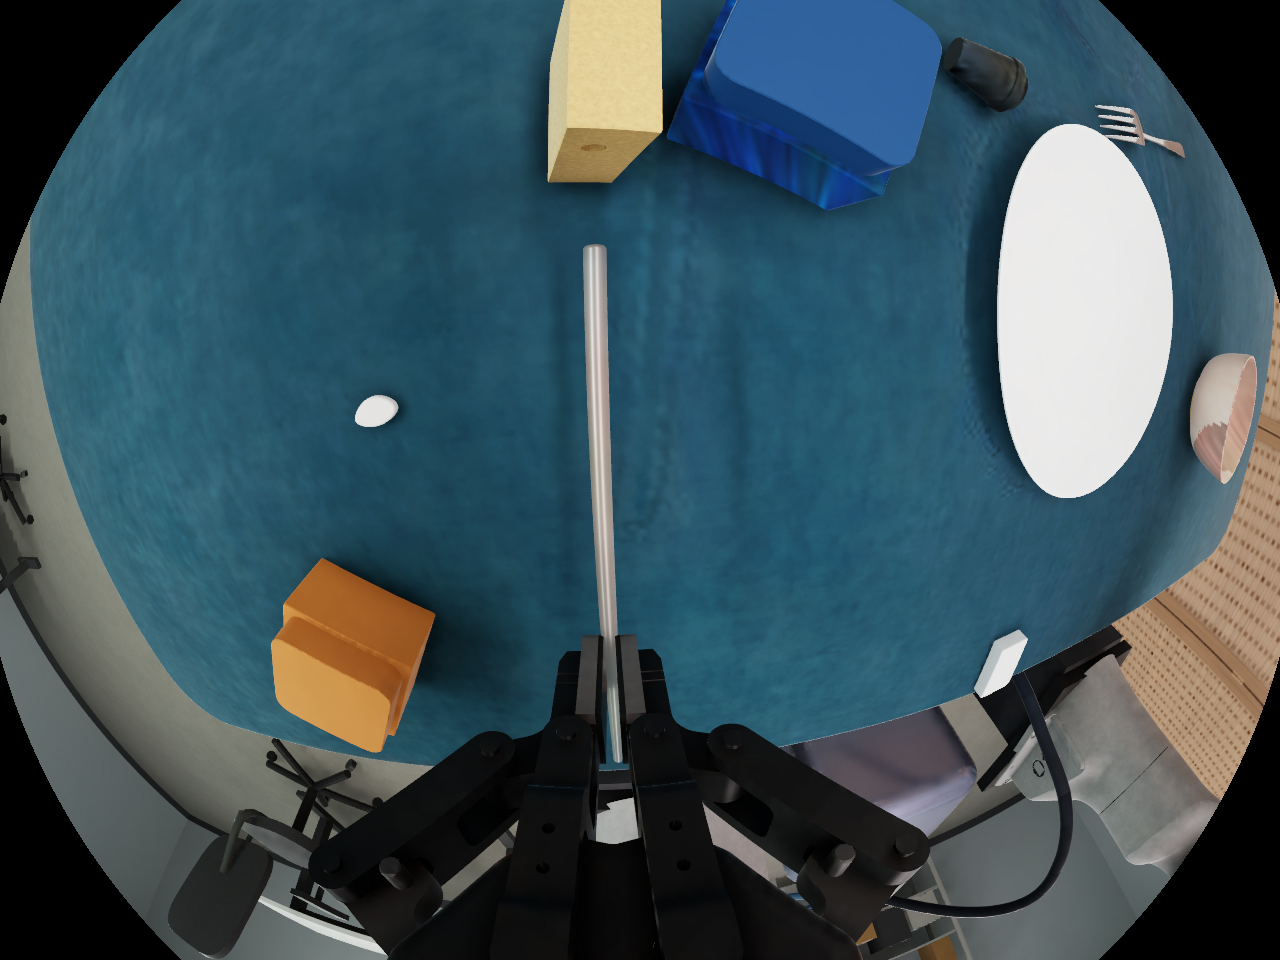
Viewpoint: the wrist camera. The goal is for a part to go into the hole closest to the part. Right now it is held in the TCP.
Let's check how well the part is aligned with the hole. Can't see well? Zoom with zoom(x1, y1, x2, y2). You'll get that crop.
zoom(440, 70, 750, 380)
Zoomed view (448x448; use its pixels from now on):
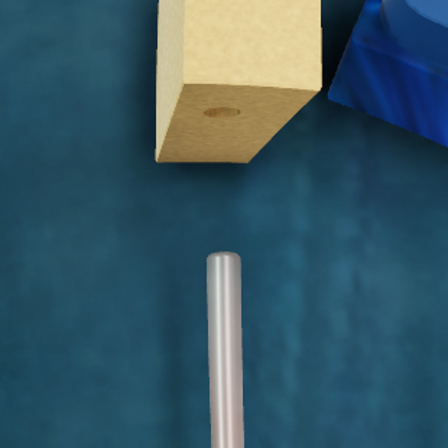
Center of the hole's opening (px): x=221, y=112
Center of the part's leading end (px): x=223, y=254
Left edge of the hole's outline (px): x=203, y=113
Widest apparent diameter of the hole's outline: 38 px
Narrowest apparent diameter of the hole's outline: 11 px
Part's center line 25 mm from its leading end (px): x=226, y=392
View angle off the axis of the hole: 72°
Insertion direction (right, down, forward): [0.00, -0.91, -0.40]
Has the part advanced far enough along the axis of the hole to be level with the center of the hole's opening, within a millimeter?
No
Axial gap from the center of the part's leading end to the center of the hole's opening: 27.5 mm
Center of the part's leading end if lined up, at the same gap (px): x=222, y=255
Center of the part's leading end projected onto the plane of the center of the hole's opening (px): x=223, y=109
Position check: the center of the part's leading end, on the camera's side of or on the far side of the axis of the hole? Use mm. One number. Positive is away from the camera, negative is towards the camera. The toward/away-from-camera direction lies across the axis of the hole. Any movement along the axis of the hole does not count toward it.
-1.7
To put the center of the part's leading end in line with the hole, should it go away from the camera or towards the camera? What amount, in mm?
Away, 1.7 mm
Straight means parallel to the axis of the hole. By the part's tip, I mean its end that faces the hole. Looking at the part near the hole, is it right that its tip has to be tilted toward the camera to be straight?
Yes
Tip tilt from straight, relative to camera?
7° away from the camera.
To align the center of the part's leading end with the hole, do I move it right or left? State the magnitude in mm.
Left, 0.2 mm
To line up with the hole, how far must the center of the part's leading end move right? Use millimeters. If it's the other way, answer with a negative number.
-0.2
